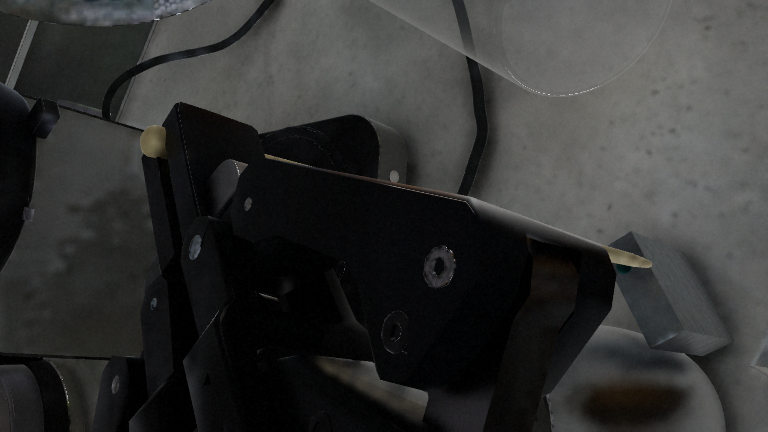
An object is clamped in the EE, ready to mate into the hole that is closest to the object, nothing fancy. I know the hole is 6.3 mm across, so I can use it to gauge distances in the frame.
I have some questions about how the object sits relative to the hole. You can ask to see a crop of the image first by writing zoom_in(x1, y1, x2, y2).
zoom_in(600, 210, 700, 310)
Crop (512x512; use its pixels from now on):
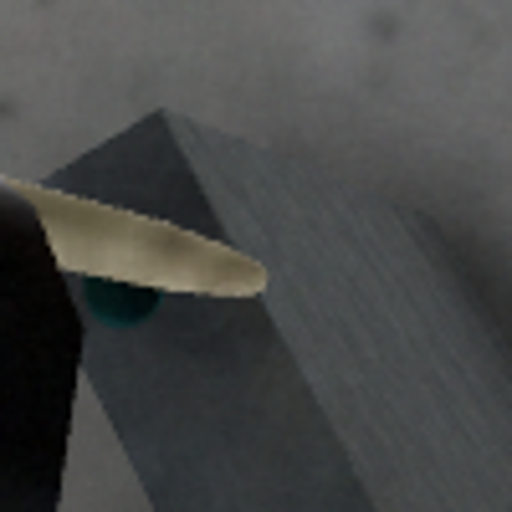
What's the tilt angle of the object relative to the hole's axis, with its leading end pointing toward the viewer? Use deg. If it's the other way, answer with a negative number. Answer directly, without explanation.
5
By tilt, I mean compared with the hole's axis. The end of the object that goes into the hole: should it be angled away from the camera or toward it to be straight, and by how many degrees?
Away from the camera, 5°
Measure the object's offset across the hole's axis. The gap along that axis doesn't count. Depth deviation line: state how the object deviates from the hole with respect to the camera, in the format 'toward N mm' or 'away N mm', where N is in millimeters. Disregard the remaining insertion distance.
toward 11 mm
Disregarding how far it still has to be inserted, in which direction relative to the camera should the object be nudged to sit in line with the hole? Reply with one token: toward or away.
away
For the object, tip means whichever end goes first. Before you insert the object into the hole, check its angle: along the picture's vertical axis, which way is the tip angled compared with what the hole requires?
Up
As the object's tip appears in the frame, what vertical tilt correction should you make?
Tip tilted down
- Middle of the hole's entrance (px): x=124, y=286
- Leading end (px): x=257, y=279
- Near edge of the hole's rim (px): x=159, y=297
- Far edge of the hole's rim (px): x=88, y=274
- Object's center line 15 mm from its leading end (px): x=162, y=255
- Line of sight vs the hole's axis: 25°
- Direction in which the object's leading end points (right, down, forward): [0.73, 0.16, 0.67]
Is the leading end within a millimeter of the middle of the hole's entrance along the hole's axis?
Yes
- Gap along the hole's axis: 0.1 cm
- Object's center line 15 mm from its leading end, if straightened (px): x=179, y=252
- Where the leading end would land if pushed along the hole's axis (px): x=260, y=280
